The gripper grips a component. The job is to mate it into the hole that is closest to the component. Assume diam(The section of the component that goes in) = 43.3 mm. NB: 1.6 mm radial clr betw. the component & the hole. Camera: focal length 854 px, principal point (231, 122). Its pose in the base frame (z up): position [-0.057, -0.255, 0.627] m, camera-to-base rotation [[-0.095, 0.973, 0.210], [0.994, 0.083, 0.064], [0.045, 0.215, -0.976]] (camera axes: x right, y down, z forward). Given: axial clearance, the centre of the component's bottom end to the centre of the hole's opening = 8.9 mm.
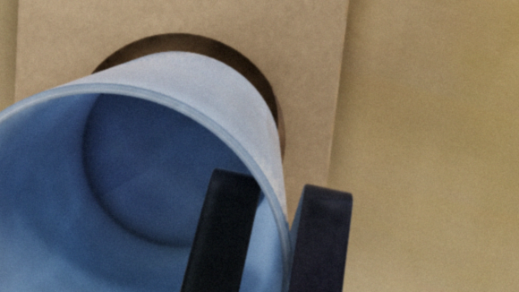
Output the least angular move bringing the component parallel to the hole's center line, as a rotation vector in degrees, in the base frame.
[-8, 0, 0]

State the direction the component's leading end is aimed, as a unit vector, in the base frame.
[0.00, 0.13, -0.99]

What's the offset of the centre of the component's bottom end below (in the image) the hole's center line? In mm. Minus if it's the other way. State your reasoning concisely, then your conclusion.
Leading end at (178, 151), hole at (177, 140)
Gap along the axis ≈ 8.9 mm
Pushed straight in, it lands at (179, 141)
Its miss has a component of 0.6 px toward the bottom of the picture
Scale that way ≈ 4.52 px/mm
Offset = 0.6 / 4.52 = 0.1 mm
So: 0.1

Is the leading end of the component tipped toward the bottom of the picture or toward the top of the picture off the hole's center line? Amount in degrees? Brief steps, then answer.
Leading end at (178, 151)
50 mm back along its center line: (128, 230)
If it were straight, that would be at (173, 235)
The difference has a component of 5.5 px toward the top of the picture
At about 6.43 px/mm, that's 5.5 / 6.43 = 0.9 mm
Its rear end leans asin(0.9 / 50) = 1° that way, so its leading end points toward the bottom of the picture
So: 1° down

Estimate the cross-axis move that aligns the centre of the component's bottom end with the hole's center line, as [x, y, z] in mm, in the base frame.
[-0.1, -0.3, 0.0]

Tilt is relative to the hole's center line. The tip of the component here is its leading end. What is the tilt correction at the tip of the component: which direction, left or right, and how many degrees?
Left, 8°

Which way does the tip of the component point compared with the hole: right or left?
Right

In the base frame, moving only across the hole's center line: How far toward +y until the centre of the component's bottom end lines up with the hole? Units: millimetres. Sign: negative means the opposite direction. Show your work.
Move to the right ≈ -0.3 mm, along [-0.10, 1.00, 0.00]
Move toward the bottom of the picture ≈ -0.1 mm, along [1.00, 0.10, 0.00]
y: -0.3 × 1.0 + -0.1 × 0.1 = -0.3 mm
So: -0.3
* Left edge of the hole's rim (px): (68, 142)
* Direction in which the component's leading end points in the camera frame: [0.09, -0.20, 0.98]
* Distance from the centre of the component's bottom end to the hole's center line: 0.4 mm
